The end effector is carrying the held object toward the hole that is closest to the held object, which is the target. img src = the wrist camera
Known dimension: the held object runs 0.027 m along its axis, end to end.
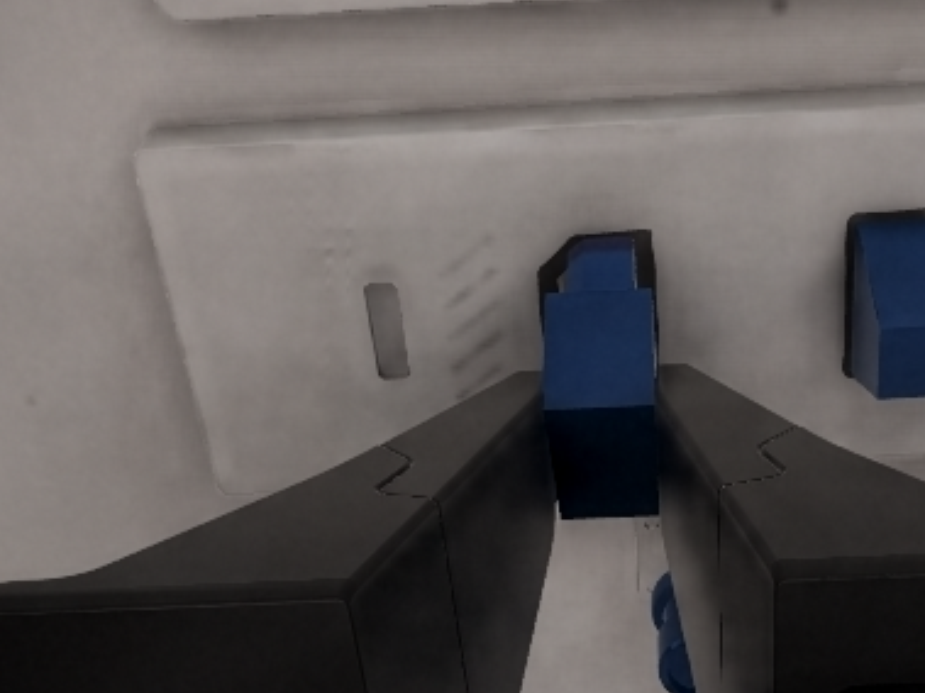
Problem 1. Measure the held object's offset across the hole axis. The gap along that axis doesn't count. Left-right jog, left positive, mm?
0.6 mm
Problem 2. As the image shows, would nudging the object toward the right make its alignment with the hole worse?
Yes
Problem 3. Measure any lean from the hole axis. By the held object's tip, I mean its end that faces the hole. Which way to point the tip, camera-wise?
Away from the camera.
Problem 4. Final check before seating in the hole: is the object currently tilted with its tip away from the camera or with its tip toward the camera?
It is tilted with its tip 20° toward the camera.
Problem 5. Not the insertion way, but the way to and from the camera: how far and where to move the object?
6.7 mm farther from the camera
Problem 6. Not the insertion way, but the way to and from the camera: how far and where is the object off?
6.7 mm too close to the camera
